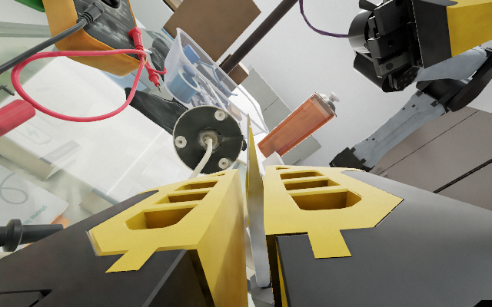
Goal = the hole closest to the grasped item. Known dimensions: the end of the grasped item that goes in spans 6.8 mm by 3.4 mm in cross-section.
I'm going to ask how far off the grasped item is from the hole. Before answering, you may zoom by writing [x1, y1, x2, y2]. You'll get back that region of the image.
[210, 207, 310, 307]
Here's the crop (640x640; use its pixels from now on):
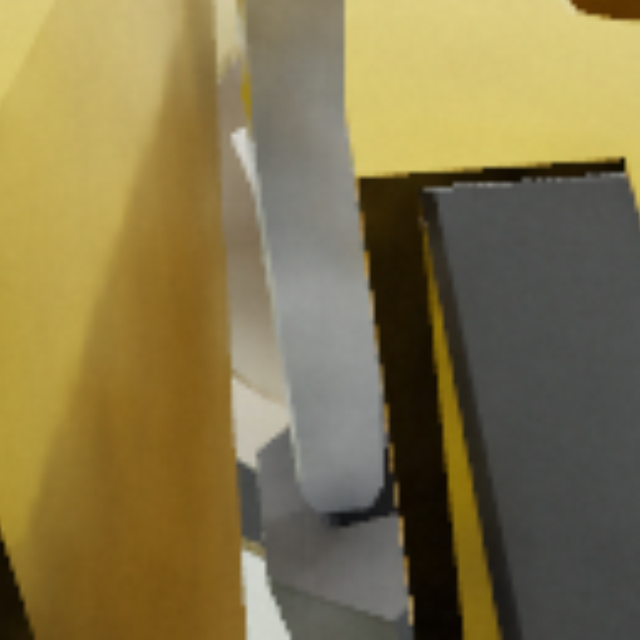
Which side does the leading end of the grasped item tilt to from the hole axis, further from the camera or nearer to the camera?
further
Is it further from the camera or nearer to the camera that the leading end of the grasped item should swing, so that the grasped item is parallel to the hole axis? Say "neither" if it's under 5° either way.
nearer
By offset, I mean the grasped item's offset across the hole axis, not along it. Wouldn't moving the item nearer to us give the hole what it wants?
No
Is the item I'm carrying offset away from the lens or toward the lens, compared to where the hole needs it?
It's offset toward the lens.
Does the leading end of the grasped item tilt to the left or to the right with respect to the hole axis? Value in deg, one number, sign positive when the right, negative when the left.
-9
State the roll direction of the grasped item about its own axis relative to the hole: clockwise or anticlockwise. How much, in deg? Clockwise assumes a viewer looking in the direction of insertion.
2° clockwise
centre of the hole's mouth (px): x=371, y=484
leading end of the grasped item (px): x=341, y=491
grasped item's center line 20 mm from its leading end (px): x=326, y=326
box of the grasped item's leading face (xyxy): [303, 470, 380, 513]
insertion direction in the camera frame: [0.27, 0.88, 0.39]
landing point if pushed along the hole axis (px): x=348, y=508
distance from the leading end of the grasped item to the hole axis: 2.5 mm
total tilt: 11°
